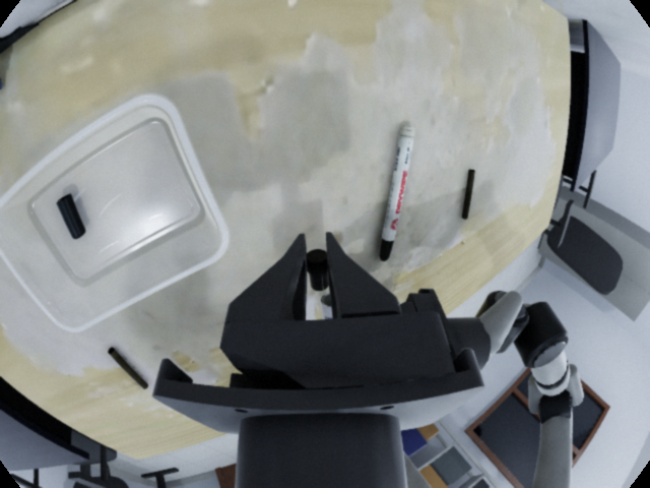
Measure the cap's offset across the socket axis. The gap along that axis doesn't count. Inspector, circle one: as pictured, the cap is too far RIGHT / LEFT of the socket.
Left

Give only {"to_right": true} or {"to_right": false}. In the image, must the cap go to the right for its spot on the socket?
{"to_right": true}

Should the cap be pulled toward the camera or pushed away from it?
pushed

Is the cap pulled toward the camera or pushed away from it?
pulled

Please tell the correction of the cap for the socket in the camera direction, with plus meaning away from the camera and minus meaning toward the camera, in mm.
+6 mm
